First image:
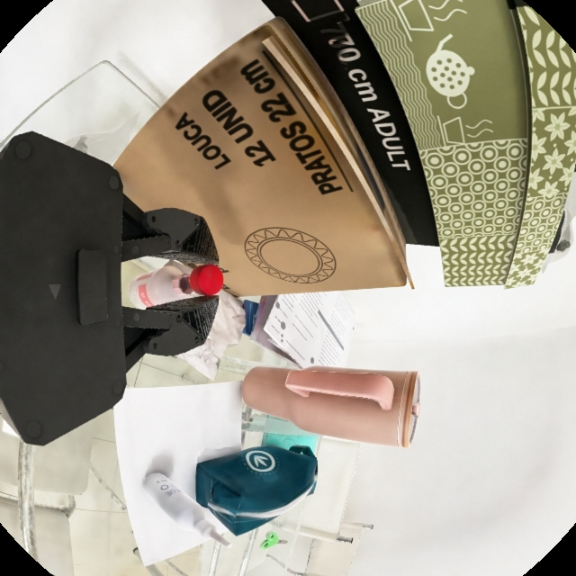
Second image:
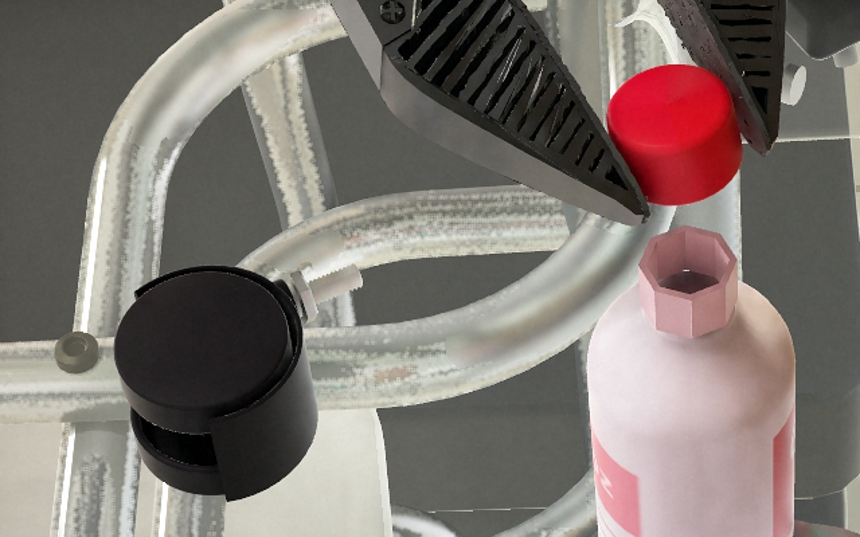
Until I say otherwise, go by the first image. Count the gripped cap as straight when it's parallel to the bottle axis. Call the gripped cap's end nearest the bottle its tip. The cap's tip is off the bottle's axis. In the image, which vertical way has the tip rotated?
Up
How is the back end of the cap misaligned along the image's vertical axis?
Tilted down
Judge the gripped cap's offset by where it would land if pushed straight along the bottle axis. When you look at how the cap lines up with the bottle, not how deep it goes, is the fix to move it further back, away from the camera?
Yes
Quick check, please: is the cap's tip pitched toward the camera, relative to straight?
No
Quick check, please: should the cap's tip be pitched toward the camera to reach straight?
Yes
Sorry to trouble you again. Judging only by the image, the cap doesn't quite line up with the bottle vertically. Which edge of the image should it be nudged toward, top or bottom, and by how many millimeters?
Bottom, 0.7 mm
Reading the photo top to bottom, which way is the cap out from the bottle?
Toward the top
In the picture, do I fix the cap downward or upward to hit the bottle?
Fix it downward in the picture.
